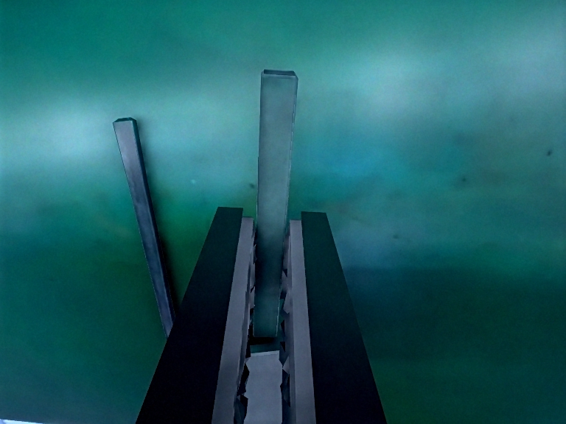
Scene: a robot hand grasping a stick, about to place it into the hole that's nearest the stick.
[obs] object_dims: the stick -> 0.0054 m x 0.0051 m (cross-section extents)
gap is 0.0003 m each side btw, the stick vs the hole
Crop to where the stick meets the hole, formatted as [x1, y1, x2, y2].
[190, 190, 380, 380]
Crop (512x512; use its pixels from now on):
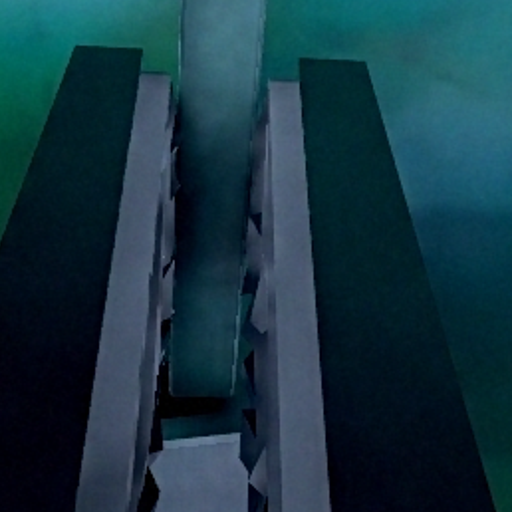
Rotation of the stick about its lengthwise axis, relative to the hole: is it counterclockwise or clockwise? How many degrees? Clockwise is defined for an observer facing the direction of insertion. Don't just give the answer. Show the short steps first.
Across its leading end, its midline runs from (169, 372) to (233, 372)
Matched to the hole, that would run from (169, 371) to (233, 373)
So it's rolled about 2° counterclockwise
=> Counterclockwise, 2°
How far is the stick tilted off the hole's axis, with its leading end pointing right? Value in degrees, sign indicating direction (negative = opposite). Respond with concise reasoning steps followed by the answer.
Leading end at (201, 372)
30 mm back along its center line: (219, 47)
If it were straight, that would be at (147, 10)
The difference has a component of 60.6 px right
At about 14.75 px/mm, that's 60.6 / 14.75 = 4.1 mm
Its tail end leans asin(4.1 / 30) = 8° that way, so its leading end points left
=> -8
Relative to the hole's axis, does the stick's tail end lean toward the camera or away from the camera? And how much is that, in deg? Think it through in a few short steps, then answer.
If it were straight, the stick would be seen about 56° from end-on
It's seen about 41° from end-on
Its tail end leans 56 - 41 = 15° toward the camera, so its leading end points away from the camera
=> Toward, 15°
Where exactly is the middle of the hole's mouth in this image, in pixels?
(180, 387)
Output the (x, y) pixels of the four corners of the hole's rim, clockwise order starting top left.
(148, 368), (216, 361), (214, 407), (141, 415)
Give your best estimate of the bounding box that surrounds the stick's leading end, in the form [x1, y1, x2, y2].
[168, 346, 234, 400]
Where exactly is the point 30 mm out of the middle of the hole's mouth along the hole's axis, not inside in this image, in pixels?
(123, 28)
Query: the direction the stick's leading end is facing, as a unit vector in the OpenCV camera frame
[-0.06, 0.86, 0.50]
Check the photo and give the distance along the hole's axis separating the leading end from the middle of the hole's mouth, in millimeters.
1.1 mm
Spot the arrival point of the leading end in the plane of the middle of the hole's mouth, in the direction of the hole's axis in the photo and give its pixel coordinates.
(203, 384)
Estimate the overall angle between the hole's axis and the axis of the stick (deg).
18°
